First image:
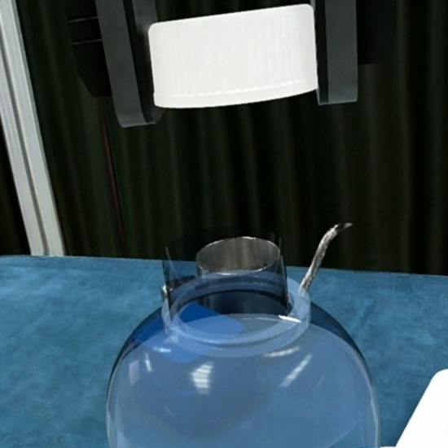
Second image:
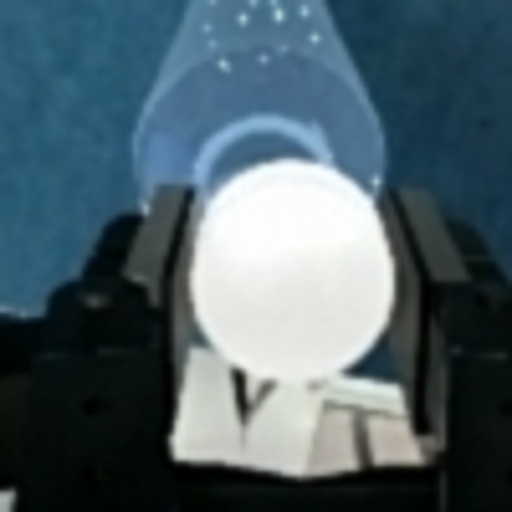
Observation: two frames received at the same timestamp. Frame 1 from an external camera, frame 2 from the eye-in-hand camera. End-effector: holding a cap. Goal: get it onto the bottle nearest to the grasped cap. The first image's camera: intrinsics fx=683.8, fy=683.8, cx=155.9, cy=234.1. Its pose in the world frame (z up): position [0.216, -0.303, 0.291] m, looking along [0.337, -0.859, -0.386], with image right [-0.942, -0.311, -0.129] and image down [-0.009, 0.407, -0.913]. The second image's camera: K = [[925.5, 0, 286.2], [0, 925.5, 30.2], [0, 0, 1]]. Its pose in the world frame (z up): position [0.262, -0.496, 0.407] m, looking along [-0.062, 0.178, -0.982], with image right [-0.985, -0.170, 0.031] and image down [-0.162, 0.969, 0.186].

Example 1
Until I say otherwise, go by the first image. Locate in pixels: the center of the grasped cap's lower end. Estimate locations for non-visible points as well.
(236, 94)
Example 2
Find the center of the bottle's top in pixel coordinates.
(234, 302)
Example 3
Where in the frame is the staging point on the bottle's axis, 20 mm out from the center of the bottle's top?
(226, 216)
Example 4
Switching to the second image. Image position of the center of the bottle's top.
(265, 189)
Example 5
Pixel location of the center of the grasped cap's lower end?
(290, 254)
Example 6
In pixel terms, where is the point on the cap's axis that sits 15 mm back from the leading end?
(293, 287)
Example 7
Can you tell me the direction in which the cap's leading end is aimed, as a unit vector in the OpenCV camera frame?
[-0.02, -0.09, 1.00]
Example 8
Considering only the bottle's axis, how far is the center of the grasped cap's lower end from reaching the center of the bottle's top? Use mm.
43.4 mm
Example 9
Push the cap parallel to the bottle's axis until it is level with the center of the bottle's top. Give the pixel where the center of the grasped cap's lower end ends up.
(283, 168)
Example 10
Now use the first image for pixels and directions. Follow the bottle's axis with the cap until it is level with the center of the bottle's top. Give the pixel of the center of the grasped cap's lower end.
(252, 291)
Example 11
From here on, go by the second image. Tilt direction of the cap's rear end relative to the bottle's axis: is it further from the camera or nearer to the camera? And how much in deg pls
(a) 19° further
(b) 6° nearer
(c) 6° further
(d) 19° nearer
b
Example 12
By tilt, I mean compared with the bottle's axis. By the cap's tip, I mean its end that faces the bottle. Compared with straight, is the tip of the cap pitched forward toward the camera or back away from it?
The tip is pitched back away from the camera.
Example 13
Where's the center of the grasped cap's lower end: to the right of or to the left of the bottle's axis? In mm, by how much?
right, 4.0 mm
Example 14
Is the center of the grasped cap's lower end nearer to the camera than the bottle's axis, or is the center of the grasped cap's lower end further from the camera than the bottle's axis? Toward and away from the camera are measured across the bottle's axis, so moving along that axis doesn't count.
nearer
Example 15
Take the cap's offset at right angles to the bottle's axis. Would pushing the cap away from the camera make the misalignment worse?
No
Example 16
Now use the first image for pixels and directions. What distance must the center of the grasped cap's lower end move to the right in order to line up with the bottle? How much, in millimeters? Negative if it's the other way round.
-4.1
